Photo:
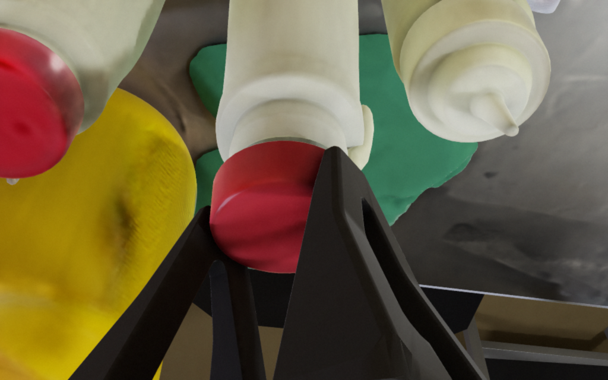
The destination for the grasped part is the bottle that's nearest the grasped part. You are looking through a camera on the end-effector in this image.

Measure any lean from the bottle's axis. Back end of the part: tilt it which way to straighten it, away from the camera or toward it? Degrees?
Toward the camera, 7°

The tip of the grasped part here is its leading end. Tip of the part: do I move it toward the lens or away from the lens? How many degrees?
Away from the lens, 7°

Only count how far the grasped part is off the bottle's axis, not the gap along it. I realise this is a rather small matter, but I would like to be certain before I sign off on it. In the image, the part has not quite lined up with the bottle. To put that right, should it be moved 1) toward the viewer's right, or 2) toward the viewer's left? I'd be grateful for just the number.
1

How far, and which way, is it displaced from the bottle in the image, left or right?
1.3 mm left

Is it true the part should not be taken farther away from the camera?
No
